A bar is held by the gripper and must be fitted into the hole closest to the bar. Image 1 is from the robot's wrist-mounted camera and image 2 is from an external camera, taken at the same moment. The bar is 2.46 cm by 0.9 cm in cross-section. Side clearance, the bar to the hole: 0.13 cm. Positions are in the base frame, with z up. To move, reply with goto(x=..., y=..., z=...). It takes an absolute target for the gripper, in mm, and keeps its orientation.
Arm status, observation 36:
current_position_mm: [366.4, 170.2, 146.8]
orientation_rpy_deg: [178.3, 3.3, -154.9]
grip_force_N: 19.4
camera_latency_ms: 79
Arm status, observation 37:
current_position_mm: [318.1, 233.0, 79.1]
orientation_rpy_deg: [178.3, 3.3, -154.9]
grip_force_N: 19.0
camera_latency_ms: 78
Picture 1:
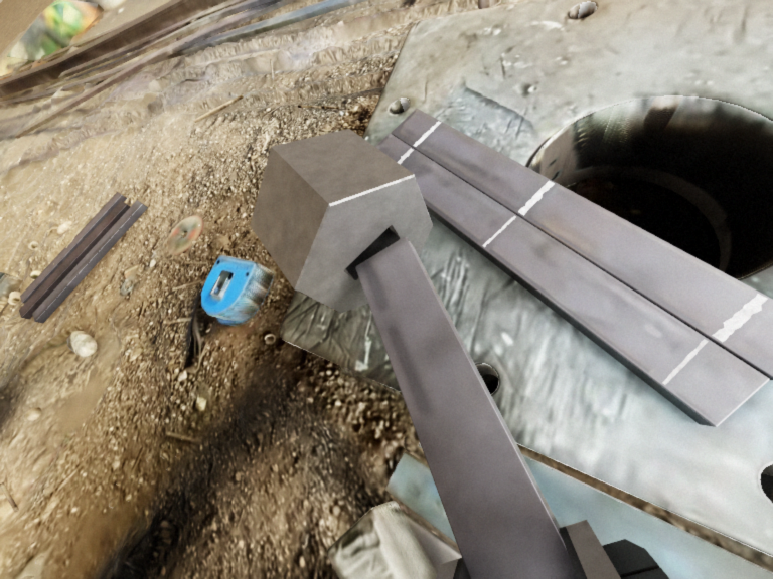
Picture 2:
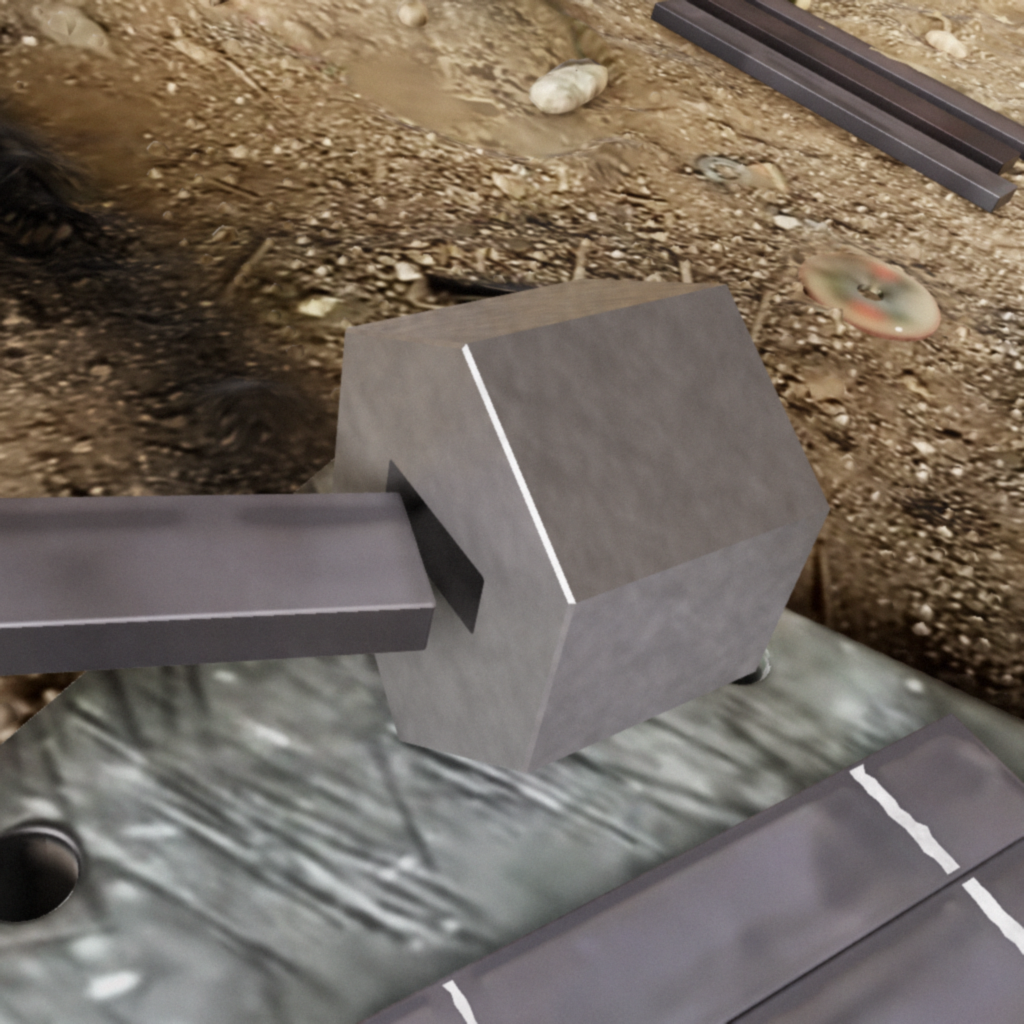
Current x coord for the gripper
318.1
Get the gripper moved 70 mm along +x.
goto(x=388.1, y=233.0, z=79.1)
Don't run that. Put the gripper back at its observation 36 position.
goto(x=366.4, y=170.2, z=146.8)
